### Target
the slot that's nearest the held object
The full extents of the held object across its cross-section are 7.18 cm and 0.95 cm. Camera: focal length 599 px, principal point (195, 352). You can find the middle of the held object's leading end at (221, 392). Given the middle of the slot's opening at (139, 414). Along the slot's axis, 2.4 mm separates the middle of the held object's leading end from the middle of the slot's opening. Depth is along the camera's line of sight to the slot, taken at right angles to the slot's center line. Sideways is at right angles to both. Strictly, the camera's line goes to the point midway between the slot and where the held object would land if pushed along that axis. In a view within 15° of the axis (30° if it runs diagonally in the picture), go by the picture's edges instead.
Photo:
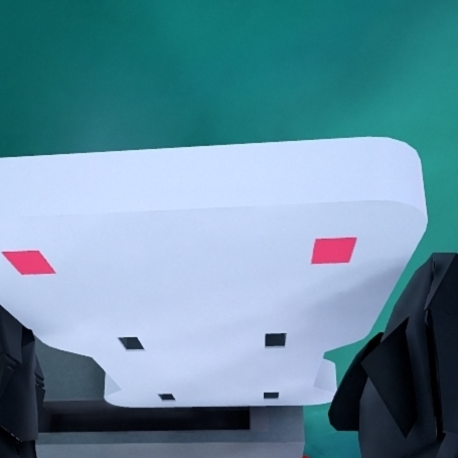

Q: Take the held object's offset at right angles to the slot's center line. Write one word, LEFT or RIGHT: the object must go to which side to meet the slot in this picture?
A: LEFT
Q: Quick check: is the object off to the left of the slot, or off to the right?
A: It's off to the right.
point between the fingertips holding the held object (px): (197, 269)
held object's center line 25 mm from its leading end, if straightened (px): (214, 364)
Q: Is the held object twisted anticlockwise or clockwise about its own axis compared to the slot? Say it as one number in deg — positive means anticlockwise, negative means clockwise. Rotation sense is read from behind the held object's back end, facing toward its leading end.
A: 0
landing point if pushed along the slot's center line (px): (221, 394)
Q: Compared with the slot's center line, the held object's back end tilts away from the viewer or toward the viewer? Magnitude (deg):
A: 6 deg toward
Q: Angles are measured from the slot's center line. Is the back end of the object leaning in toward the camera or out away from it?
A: toward
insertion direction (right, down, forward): [0.12, 0.39, 0.91]
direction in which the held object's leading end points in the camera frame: [0.10, 0.29, 0.95]
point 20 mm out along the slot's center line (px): (126, 395)
